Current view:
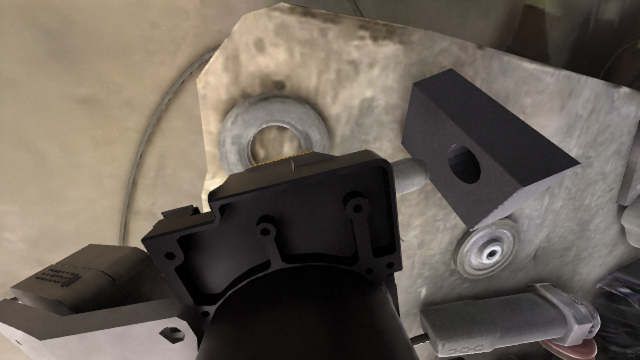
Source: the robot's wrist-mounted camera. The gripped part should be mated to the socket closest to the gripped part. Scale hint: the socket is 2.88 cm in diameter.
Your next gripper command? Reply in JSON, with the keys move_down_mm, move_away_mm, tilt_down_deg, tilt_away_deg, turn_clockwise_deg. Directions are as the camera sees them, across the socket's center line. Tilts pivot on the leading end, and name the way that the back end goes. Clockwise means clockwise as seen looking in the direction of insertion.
{"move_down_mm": 7.2, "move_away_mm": -7.7, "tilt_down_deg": 4, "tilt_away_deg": 8, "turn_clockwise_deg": 0}
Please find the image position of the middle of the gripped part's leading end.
(420, 170)
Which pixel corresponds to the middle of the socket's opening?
(462, 164)
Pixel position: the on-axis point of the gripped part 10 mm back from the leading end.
(408, 174)
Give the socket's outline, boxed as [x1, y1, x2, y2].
[447, 144, 481, 183]
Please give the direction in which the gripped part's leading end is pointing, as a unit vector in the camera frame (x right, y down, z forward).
[0.95, -0.29, 0.15]
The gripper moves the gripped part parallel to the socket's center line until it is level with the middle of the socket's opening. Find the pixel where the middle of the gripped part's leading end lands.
(451, 157)
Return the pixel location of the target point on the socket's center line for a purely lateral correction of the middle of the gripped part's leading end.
(430, 177)
